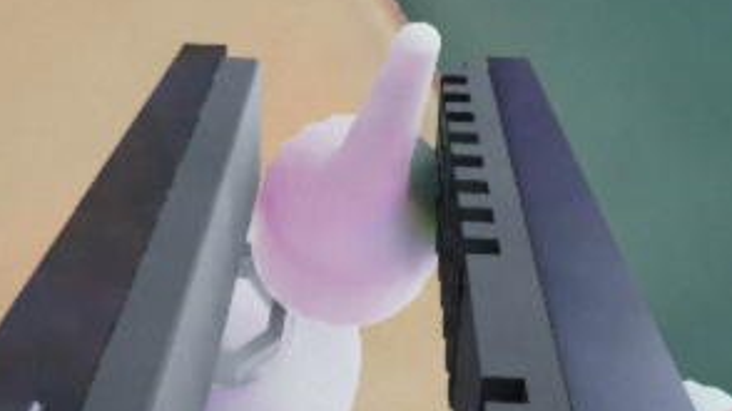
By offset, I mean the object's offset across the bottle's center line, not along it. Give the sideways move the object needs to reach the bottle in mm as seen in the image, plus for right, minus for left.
-9 mm

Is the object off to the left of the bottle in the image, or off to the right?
It's off to the right.

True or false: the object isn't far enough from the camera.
False

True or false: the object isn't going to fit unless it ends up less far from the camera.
True
